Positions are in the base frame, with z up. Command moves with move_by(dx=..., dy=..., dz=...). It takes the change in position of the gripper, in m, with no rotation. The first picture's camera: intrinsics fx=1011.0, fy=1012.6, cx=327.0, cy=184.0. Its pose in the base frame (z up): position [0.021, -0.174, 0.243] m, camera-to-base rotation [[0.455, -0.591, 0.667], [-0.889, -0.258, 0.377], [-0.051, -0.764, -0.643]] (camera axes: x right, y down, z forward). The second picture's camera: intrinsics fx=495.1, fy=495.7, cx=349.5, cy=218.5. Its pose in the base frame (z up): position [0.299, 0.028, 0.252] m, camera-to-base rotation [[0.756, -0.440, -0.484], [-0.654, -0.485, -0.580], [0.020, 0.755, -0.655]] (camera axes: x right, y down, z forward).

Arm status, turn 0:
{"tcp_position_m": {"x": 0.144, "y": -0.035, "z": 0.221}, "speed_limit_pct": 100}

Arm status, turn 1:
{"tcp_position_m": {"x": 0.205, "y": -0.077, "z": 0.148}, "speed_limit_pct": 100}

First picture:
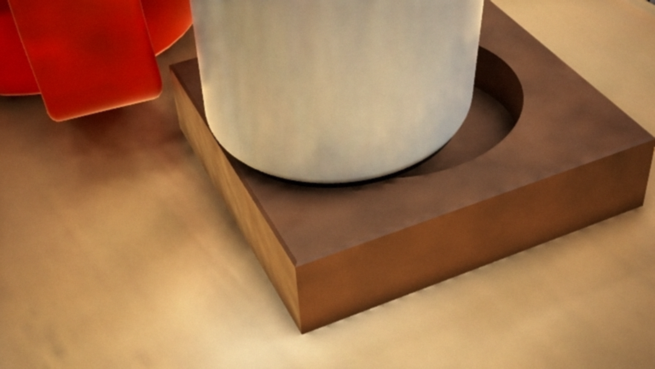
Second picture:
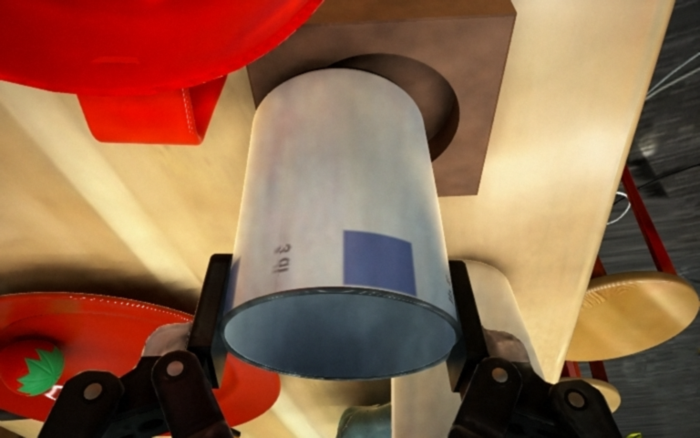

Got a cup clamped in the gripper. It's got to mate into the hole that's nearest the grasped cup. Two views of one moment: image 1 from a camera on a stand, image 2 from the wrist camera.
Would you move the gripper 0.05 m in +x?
move_by(dx=0.050, dy=0.000, dz=0.000)
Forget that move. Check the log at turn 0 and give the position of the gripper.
{"x": 0.144, "y": -0.035, "z": 0.221}
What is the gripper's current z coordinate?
0.148
